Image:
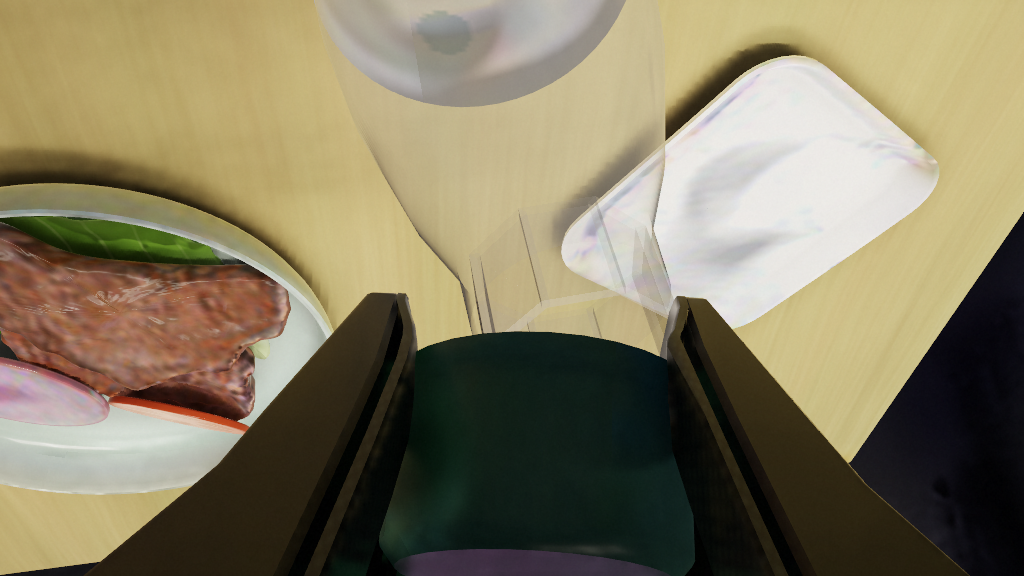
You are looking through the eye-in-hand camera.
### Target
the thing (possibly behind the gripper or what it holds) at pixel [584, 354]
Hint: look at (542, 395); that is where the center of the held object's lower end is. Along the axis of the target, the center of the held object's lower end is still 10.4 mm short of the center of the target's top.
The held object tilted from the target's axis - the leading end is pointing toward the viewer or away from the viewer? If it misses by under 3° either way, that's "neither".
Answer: toward

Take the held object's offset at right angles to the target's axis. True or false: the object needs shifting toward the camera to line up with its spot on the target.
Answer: False

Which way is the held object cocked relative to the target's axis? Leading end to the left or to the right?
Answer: right

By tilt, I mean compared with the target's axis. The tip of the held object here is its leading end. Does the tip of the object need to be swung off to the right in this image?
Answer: No.
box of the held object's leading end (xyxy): [392, 331, 694, 441]
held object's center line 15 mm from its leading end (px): (535, 539)
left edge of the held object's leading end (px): (397, 394)
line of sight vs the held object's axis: 69.3°
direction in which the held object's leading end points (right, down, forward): [0.06, -0.88, 0.47]
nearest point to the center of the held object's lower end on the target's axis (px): (604, 426)
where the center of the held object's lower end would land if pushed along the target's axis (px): (525, 319)
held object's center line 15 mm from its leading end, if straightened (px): (572, 526)
